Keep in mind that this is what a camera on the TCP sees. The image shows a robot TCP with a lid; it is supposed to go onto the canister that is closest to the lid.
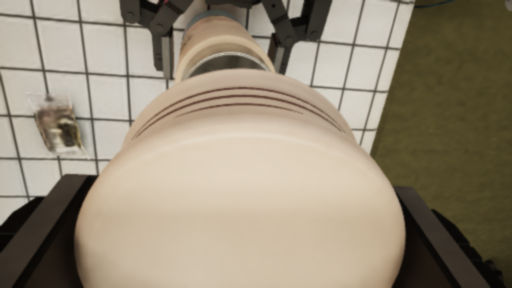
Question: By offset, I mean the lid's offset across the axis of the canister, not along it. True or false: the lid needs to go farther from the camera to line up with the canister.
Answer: True
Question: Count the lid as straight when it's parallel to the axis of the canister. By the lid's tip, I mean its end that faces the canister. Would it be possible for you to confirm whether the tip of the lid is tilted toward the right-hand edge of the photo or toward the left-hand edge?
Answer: It is tilted toward the right-hand edge.
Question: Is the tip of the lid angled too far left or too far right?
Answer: Too far right
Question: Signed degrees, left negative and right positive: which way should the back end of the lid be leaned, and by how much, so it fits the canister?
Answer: +6°
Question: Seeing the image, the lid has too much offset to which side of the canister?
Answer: The left
